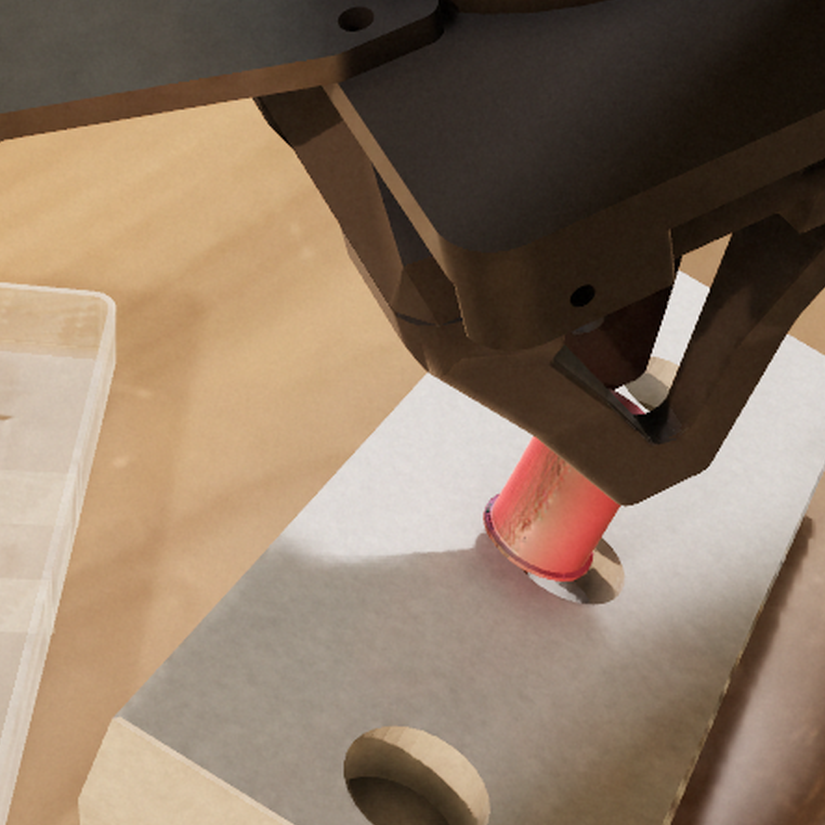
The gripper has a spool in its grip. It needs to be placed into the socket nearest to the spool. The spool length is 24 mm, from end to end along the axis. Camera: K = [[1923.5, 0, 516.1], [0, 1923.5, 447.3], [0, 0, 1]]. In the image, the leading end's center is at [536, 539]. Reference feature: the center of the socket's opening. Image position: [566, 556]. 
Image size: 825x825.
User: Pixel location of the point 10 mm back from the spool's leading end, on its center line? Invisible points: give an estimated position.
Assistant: [565, 491]

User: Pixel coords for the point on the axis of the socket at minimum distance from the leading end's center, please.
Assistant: [577, 538]

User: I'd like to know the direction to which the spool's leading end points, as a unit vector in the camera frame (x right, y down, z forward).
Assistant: [-0.41, 0.73, 0.55]

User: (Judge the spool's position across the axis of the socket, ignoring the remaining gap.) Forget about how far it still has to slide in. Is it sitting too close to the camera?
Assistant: Yes

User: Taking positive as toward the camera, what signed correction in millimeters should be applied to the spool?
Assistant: -5.6 mm

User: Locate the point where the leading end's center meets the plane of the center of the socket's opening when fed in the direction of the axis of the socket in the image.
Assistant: [526, 558]

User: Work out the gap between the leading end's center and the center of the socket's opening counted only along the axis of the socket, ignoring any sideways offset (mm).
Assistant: 3.9 mm

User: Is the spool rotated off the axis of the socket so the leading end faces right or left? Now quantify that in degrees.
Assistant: Left, 1°
